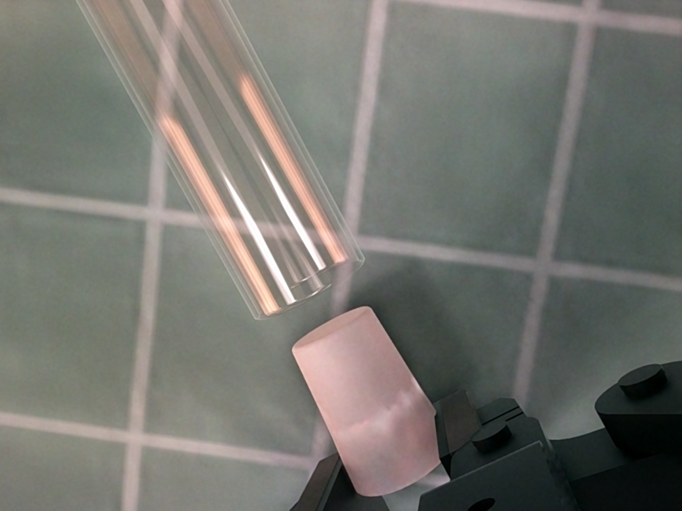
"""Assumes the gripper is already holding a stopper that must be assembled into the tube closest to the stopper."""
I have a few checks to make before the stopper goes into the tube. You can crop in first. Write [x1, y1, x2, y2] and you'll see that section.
[150, 151, 510, 511]
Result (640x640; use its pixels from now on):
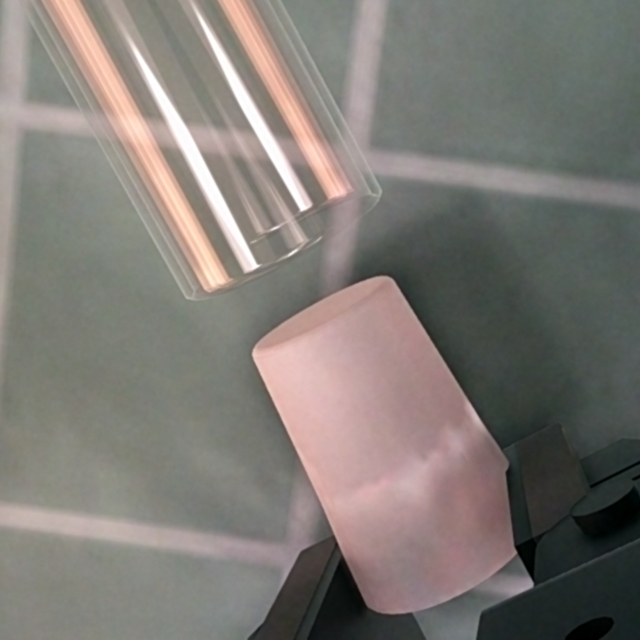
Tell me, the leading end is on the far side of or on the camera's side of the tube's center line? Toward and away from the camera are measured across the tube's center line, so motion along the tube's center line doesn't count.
far side
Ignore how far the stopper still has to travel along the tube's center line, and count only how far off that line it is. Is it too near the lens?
No
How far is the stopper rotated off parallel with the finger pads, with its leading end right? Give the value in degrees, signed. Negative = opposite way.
0.5
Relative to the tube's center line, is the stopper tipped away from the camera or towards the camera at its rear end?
towards
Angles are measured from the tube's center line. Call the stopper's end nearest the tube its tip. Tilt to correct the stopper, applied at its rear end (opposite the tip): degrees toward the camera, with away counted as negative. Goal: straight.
-4.0°
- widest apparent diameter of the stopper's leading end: 162 px
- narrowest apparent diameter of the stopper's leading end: 23 px
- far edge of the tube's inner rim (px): (278, 232)
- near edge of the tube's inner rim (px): (292, 258)
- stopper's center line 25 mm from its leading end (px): (438, 529)
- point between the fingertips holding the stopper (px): (477, 591)
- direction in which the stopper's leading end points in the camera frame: [-0.47, -0.88, -0.05]
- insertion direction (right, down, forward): [-0.47, -0.87, -0.12]
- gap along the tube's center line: 9.1 mm
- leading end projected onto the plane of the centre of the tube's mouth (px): (276, 231)
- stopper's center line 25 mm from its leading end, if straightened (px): (435, 522)
